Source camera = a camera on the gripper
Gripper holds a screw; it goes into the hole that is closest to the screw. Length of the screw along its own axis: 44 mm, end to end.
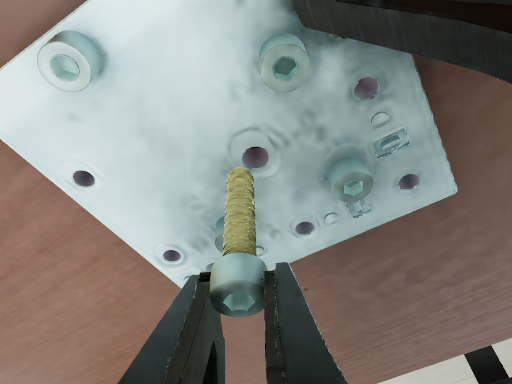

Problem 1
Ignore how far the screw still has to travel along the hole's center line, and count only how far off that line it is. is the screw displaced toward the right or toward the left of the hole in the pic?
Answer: toward the left

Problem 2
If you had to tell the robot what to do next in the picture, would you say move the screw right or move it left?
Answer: I'd say move it right.

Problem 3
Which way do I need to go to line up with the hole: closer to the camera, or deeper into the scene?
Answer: Deeper into the scene.

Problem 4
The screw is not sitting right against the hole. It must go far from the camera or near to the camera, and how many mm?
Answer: Far from the camera, by 0.7 mm.
